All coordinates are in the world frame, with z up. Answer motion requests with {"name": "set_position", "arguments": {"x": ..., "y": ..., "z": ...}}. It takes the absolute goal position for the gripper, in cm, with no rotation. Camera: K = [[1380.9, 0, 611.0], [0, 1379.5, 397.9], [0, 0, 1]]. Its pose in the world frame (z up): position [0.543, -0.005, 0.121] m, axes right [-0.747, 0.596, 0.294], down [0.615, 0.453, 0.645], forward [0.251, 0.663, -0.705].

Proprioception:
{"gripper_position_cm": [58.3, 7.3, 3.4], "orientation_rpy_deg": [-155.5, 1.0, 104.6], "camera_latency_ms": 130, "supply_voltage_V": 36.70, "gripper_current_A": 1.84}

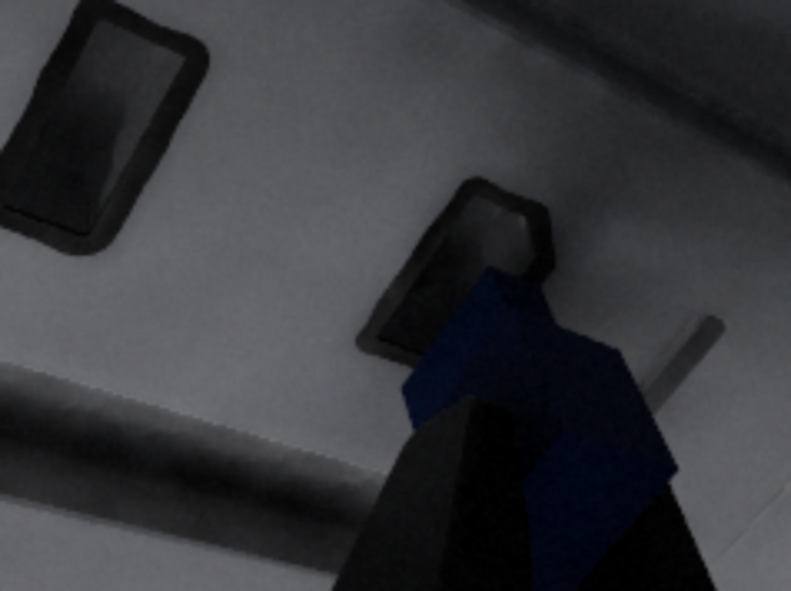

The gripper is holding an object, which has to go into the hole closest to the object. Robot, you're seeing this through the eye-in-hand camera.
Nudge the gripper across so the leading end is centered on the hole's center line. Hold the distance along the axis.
{"name": "set_position", "arguments": {"x": 58.1, "y": 7.0, "z": 3.4}}
